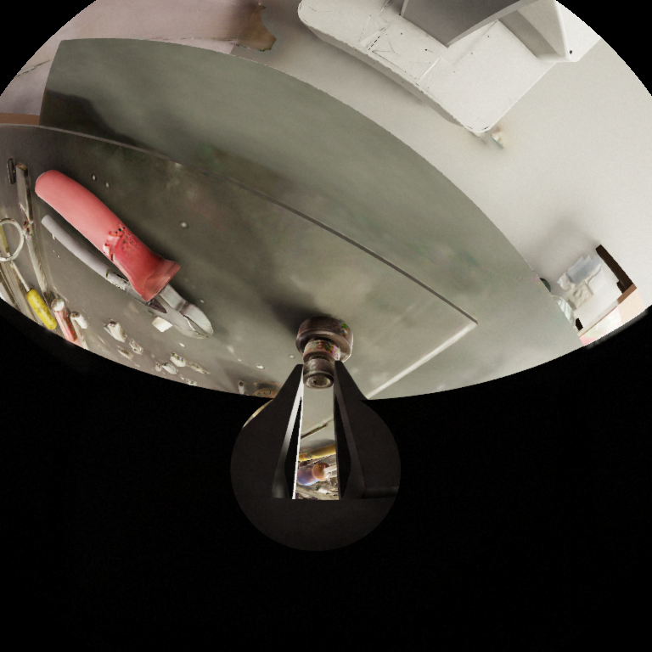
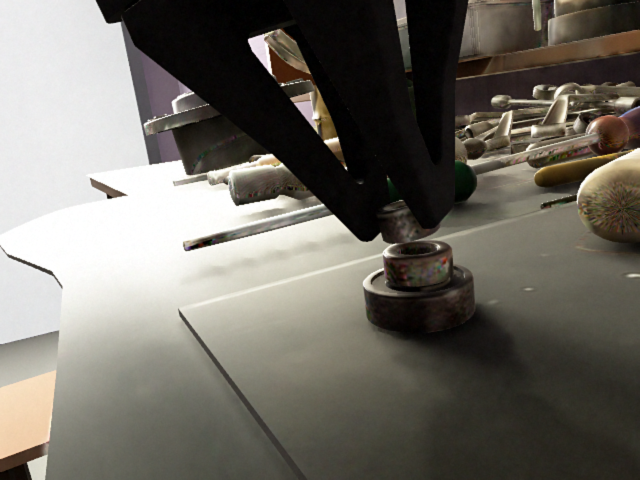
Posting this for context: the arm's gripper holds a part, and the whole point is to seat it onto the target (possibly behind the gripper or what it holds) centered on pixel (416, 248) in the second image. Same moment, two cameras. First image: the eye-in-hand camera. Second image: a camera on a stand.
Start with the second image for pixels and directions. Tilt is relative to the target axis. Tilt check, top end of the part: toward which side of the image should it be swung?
Right
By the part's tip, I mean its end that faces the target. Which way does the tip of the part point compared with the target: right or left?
Right
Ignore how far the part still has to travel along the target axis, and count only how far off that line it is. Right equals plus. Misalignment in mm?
-1 mm
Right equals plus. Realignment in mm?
1 mm
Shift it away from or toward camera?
Away
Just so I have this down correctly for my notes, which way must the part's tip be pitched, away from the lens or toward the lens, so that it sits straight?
Away
